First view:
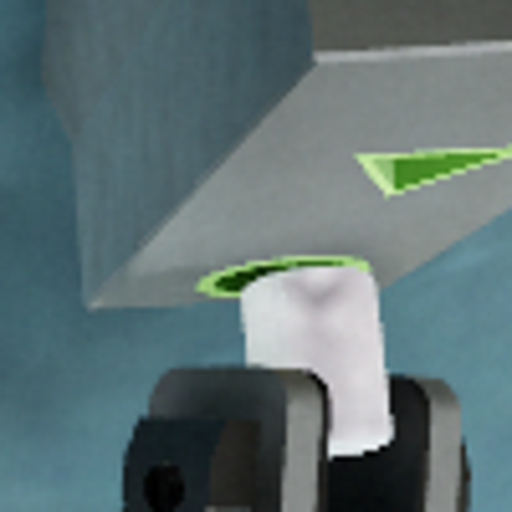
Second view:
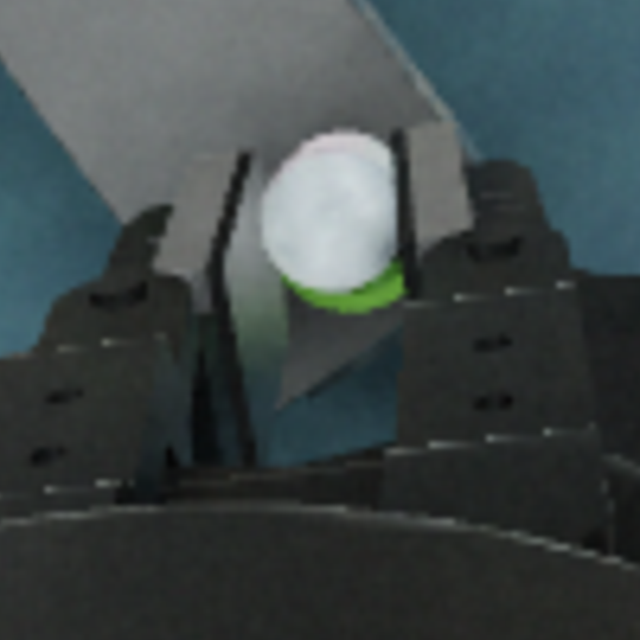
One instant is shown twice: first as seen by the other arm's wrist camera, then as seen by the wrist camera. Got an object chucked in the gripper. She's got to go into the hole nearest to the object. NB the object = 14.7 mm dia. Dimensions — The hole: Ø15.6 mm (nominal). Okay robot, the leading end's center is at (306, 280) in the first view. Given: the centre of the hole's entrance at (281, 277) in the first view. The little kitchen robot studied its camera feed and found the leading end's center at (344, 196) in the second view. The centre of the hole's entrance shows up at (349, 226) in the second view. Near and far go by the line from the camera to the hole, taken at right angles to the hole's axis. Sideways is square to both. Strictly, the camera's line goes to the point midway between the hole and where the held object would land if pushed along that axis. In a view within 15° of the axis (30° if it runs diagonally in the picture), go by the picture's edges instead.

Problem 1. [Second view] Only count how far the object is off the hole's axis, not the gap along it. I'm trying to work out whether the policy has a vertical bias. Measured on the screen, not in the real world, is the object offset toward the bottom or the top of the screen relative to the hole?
Top
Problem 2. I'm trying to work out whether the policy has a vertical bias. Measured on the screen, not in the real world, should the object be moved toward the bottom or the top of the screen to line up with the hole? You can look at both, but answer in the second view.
Bottom
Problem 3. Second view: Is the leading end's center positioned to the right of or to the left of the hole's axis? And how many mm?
0.6 mm left
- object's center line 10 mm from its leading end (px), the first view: (314, 359)
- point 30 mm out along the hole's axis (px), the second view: (334, 276)
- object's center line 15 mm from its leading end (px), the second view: (335, 214)
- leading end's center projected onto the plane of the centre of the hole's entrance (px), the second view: (345, 194)
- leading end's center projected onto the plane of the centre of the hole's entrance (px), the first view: (305, 270)
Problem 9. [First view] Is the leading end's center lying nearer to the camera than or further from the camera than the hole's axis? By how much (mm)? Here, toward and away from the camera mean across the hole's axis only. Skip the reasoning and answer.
2.5 mm nearer
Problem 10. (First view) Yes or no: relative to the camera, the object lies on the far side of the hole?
No
